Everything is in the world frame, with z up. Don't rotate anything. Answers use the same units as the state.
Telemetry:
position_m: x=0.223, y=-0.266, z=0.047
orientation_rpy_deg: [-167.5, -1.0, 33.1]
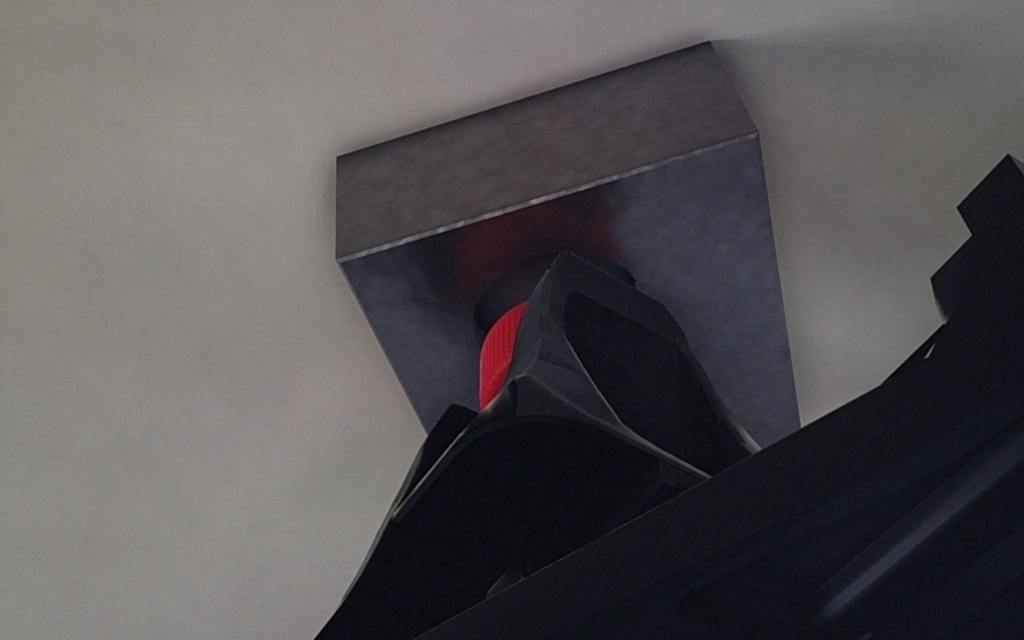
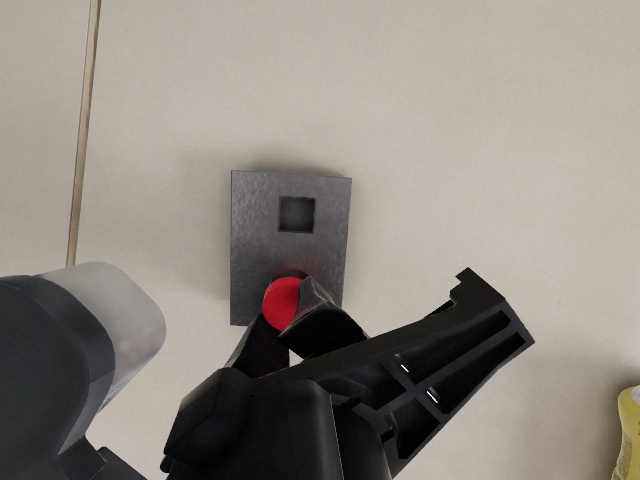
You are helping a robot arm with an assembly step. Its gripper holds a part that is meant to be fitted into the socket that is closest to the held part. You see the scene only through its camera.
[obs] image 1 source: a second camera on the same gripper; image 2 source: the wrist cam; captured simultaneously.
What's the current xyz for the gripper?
x=0.223, y=-0.266, z=0.047
